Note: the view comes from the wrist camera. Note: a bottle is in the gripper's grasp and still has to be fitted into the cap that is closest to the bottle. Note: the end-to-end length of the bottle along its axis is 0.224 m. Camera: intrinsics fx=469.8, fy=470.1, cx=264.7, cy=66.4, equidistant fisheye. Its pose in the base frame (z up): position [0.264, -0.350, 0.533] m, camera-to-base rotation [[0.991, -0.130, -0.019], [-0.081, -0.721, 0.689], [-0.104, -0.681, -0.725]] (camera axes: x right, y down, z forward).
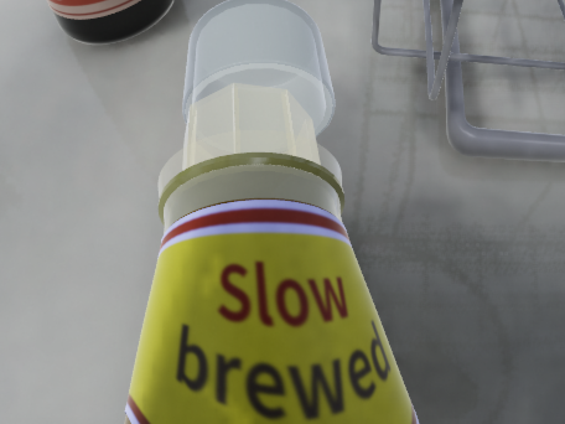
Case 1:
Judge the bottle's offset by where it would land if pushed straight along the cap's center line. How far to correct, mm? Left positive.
-2.6 mm

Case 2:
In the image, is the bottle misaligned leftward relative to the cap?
Yes

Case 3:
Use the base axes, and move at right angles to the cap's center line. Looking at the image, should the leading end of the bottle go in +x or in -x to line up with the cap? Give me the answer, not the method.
+x

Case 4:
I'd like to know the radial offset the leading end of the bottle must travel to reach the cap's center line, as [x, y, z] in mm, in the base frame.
[2.6, -0.1, -0.1]

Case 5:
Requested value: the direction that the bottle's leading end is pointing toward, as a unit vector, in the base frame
[0.00, 1.00, -0.10]

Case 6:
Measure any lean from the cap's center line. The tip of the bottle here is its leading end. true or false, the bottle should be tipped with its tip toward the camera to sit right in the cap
true

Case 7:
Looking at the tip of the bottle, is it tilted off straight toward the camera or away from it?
Away

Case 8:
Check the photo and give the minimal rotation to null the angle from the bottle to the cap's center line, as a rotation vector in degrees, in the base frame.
[5, 0, -2]
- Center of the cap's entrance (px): (259, 114)
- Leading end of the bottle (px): (247, 129)
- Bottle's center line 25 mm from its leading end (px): (254, 238)
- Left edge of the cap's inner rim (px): (191, 117)
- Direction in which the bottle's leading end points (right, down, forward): [-0.07, -0.65, 0.75]
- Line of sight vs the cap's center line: 52 degrees
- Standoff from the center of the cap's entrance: 3.6 mm
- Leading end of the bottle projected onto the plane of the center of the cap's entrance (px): (246, 115)
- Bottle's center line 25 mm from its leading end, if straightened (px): (251, 244)
